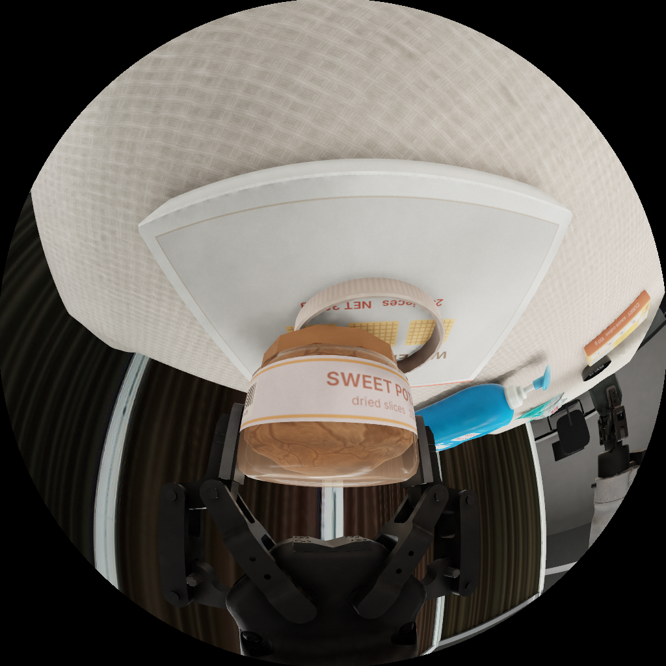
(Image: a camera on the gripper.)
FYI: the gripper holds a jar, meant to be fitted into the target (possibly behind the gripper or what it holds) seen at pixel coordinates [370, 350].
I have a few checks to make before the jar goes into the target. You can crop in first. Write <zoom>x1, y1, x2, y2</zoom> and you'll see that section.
<zoom>180, 210, 540, 570</zoom>
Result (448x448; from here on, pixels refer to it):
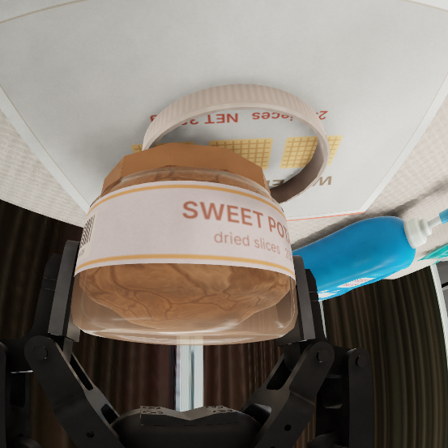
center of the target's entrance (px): [236, 174]
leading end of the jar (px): [186, 198]
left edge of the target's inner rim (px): [148, 177]
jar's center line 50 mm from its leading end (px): [184, 308]
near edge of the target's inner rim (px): [242, 108]
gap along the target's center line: 5 mm
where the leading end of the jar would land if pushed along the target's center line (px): [187, 189]
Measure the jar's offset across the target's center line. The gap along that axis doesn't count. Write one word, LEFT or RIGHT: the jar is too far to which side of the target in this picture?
LEFT
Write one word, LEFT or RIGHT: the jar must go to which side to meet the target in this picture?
RIGHT
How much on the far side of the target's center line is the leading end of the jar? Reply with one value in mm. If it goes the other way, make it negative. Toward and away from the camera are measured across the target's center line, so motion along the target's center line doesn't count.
11
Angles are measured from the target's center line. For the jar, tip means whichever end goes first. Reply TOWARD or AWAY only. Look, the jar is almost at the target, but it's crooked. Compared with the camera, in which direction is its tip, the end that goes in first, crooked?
AWAY
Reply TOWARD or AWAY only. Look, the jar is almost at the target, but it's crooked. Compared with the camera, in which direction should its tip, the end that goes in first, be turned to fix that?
TOWARD
